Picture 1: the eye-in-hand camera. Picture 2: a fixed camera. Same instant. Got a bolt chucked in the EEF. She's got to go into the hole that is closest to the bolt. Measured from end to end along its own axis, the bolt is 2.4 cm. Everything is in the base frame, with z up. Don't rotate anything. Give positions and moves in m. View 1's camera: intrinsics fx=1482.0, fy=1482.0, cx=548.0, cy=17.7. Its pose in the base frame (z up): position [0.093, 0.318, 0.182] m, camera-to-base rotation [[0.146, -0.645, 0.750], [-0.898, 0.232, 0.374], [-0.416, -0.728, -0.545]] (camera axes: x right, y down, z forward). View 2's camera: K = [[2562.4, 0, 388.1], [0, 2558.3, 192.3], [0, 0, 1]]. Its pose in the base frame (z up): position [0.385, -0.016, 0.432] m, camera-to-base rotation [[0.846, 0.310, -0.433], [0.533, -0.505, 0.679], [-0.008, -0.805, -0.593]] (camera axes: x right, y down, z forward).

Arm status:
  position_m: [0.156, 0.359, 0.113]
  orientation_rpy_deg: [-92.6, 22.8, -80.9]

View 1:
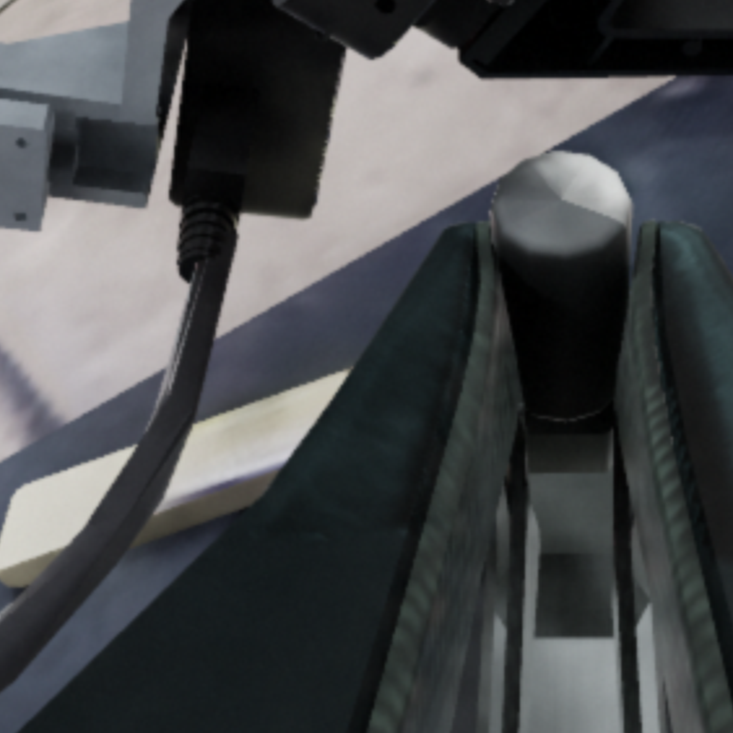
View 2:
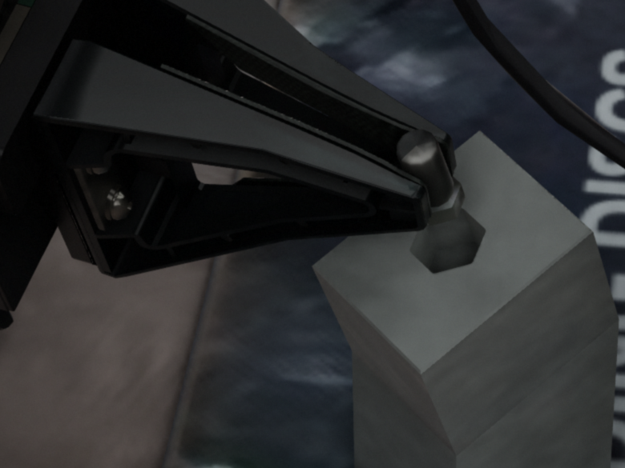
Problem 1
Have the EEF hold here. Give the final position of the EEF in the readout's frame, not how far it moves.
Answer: [0.156, 0.359, 0.113]
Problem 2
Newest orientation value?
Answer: [-92.6, 22.8, -80.9]
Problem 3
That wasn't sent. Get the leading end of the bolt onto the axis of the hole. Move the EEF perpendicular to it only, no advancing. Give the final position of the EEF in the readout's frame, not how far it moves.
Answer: [0.155, 0.359, 0.113]
